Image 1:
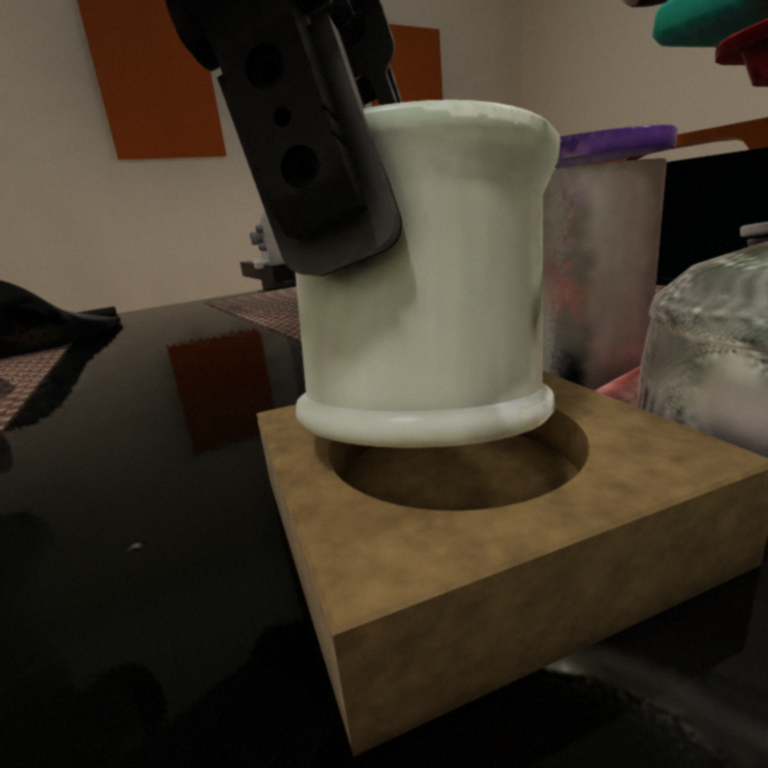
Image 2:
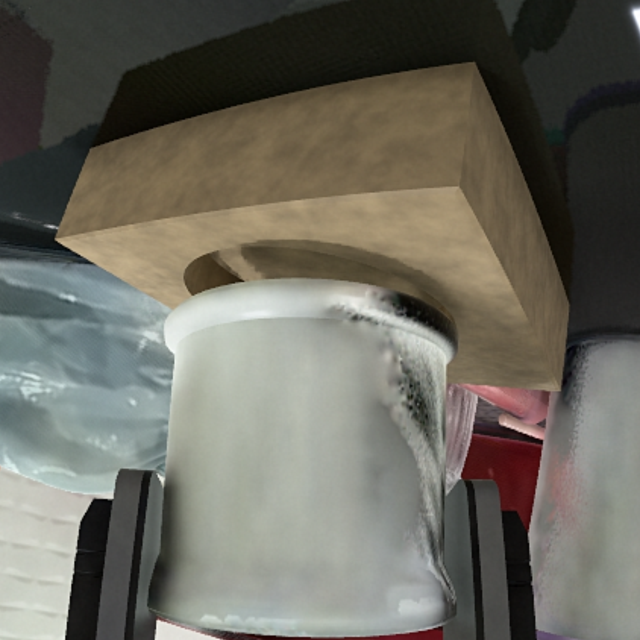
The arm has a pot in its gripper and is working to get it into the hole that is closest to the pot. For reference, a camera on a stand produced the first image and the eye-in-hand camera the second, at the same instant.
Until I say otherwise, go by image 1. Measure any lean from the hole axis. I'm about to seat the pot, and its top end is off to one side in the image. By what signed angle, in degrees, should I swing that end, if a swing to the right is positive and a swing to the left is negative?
-2°
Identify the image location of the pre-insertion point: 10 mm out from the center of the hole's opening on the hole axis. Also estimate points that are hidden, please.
(450,400)
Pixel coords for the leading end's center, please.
(422,410)
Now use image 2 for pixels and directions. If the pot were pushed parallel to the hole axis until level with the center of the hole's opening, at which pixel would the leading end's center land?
(318,300)
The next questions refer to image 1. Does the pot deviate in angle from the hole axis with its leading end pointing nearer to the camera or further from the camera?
Nearer
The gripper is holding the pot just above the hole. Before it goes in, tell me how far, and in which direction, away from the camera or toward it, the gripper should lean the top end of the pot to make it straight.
10 degrees, toward the camera
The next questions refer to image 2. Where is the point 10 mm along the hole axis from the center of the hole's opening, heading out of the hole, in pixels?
(309,351)
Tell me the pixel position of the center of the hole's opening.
(318,311)
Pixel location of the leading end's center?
(311,331)
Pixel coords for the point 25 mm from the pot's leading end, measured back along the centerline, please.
(306,442)
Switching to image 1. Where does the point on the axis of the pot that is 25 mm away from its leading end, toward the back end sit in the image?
(418,313)
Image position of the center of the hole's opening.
(452,436)
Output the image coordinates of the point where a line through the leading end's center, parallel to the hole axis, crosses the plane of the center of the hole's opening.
(424,436)
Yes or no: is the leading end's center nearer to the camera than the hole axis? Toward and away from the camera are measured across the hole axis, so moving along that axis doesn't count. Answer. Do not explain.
No
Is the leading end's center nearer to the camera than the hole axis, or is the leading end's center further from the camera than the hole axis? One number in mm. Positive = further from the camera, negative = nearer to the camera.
0.6
